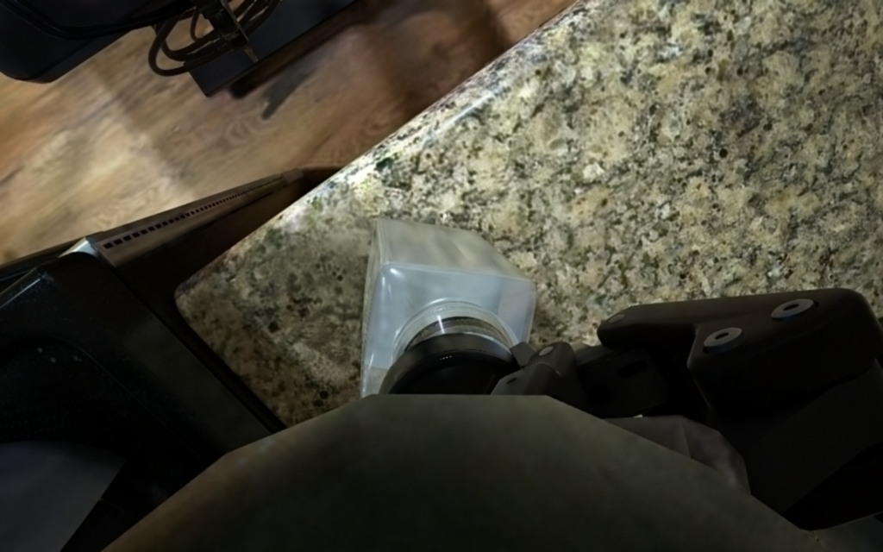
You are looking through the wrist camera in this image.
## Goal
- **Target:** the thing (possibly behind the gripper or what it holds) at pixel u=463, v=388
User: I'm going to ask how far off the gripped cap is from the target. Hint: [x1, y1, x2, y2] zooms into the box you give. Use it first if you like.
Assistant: [310, 270, 570, 530]
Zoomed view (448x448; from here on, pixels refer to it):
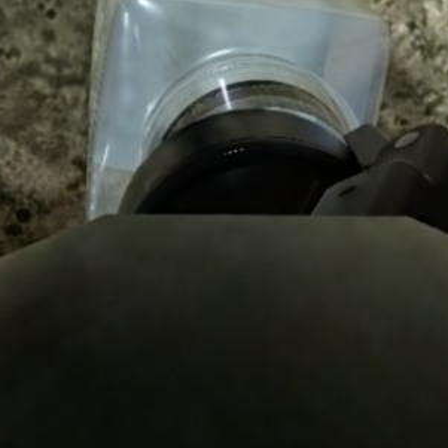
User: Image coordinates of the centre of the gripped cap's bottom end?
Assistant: (248, 234)
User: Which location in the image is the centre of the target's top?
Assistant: (264, 205)
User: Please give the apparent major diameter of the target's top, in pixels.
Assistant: 224
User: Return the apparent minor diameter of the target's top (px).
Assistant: 196
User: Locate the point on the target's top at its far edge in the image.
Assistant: (295, 294)
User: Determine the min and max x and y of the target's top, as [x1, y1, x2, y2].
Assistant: [153, 101, 372, 301]
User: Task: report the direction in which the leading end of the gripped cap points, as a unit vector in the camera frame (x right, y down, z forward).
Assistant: [-0.11, -0.21, 0.97]
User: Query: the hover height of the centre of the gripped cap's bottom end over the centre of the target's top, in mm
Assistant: 11
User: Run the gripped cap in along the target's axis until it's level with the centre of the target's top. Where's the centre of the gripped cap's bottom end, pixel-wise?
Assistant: (240, 208)
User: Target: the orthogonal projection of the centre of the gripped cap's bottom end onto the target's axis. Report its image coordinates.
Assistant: (274, 231)
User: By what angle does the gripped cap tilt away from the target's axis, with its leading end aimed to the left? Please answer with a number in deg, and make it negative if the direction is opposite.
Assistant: -1
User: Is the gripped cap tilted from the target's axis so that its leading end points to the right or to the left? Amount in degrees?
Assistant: 1° right
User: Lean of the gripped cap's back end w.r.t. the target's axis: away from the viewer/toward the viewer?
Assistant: toward
